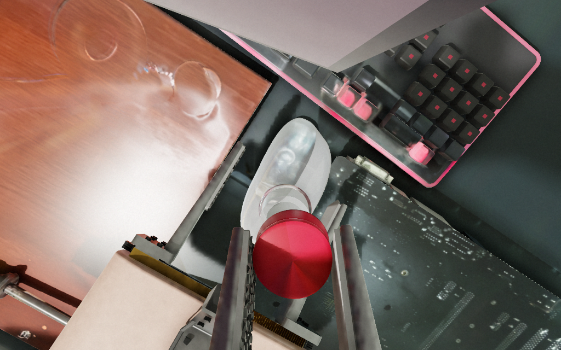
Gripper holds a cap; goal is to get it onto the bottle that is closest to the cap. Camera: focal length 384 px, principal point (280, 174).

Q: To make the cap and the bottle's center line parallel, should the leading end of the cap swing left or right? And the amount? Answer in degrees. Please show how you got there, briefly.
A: Leading end at (293, 245)
10 mm back along its center line: (292, 253)
If it were straight, that would be at (293, 255)
The difference has a component of 0.7 px left
At about 2.61 px/mm, that's 0.7 / 2.61 = 0.3 mm
Its back end leans asin(0.3 / 10) = 2° that way, so its leading end points right
=> left, 2°
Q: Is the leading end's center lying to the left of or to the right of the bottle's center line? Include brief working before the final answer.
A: Leading end at (293, 245), bottle at (285, 220)
Gap along the axis ≈ 34.8 mm
Pushed straight on, it lands at (291, 218)
Its miss has a component of 6.1 px right
Scale that way ≈ 2.01 px/mm
Offset = 6.1 / 2.01 = 3.0 mm
=> right
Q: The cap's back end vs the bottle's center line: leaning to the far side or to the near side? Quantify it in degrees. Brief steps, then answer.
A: If it were straight, the cap would be seen about 22° from end-on
It's seen about 18° from end-on
Its back end leans 22 - 18 = 4° to the near side, so its leading end points to the far side
=> near side, 4°
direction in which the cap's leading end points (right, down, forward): [0.04, -0.13, 0.99]
